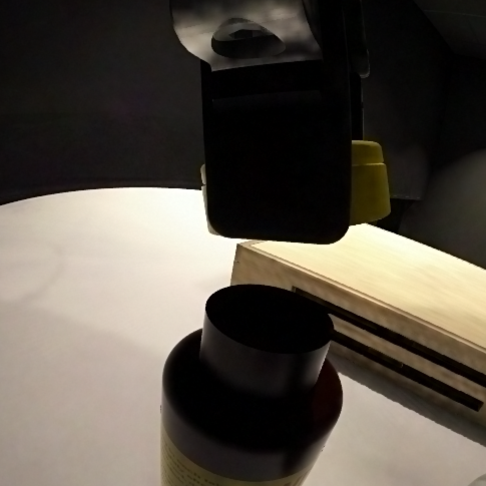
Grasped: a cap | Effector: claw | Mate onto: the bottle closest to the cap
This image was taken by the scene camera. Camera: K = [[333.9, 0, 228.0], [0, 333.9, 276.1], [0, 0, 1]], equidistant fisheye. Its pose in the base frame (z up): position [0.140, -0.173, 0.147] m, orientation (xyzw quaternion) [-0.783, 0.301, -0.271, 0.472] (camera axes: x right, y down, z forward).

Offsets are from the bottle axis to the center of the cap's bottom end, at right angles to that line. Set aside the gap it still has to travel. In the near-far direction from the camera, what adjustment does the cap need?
Move it nearer the camera.

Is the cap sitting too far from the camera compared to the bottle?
Yes

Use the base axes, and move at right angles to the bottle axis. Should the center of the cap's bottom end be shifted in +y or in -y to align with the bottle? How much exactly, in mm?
+y, 0.9 mm

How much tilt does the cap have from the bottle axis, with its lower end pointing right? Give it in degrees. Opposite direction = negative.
18

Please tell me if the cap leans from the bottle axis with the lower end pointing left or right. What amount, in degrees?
Right, 18°

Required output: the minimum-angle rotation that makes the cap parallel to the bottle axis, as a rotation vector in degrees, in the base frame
[18, 5, 0]

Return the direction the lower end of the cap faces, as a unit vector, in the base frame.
[0.09, -0.31, -0.95]

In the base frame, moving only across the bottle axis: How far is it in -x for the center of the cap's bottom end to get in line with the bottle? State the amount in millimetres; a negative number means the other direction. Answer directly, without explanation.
1.6

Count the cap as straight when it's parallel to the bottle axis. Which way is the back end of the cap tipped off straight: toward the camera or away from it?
The back end is tipped away from the camera.

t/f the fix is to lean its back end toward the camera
true

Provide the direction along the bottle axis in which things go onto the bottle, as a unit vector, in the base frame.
[0.00, 0.00, -1.00]

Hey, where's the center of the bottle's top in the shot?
(271, 313)

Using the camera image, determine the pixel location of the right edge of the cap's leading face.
(388, 210)

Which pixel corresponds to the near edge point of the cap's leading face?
(294, 234)

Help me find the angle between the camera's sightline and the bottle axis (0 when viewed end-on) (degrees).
61°

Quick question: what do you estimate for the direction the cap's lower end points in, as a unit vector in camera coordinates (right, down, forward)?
[0.15, 0.95, 0.27]

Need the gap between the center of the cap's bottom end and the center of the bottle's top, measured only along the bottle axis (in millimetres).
24.1 mm

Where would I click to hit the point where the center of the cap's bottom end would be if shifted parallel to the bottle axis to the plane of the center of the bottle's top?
(277, 313)

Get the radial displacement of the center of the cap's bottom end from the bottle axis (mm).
1.9 mm
